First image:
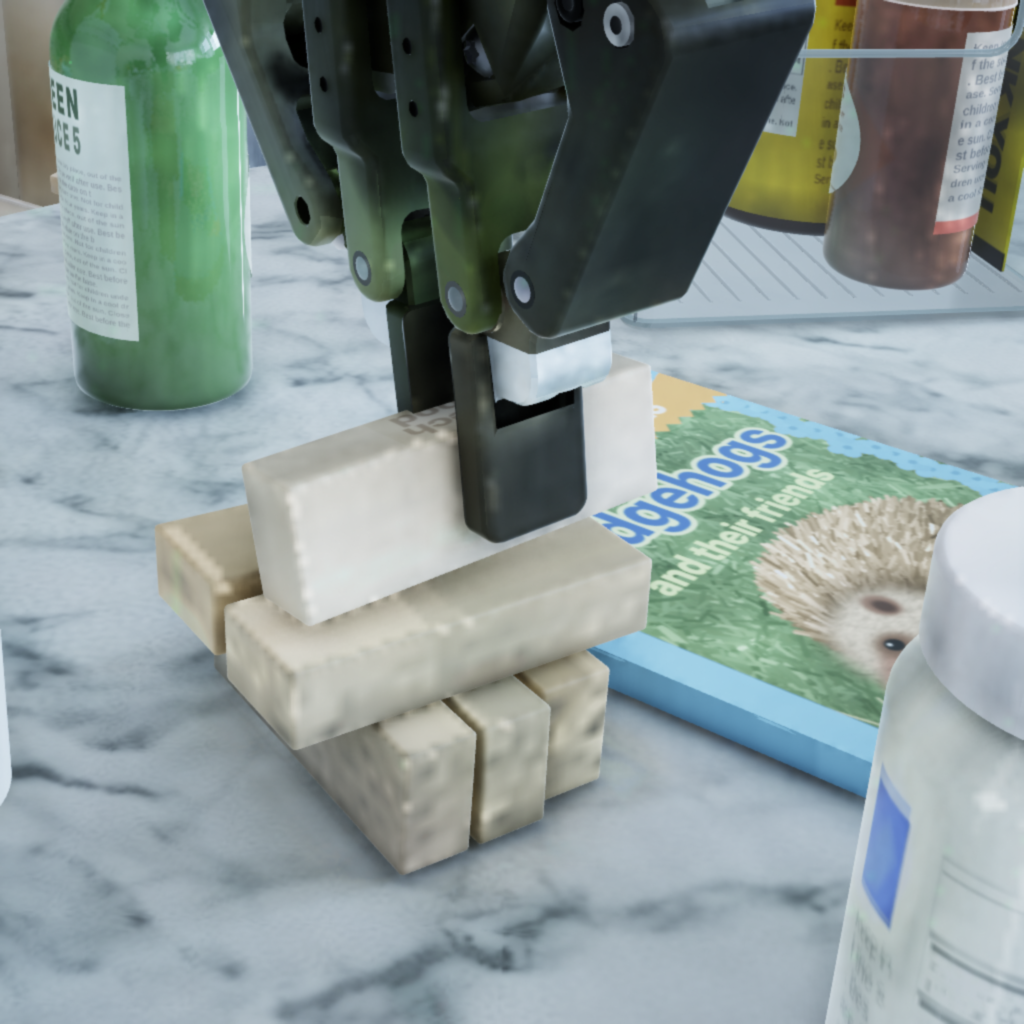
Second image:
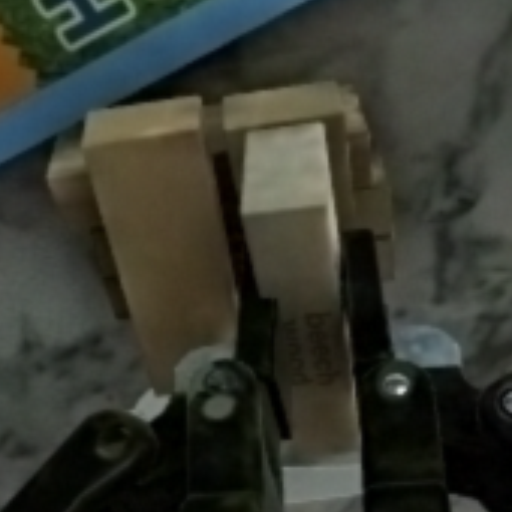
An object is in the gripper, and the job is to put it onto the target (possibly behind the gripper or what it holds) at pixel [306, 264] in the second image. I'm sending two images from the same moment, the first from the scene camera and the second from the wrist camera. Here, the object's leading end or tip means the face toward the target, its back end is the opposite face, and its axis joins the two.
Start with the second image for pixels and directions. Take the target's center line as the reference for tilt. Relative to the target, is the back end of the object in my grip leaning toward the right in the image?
No
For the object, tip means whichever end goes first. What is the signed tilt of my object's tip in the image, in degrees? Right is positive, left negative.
7°
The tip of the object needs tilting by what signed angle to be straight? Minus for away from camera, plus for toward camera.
-4°
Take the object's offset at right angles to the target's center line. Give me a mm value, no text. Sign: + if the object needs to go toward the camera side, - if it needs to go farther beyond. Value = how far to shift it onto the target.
-4.4
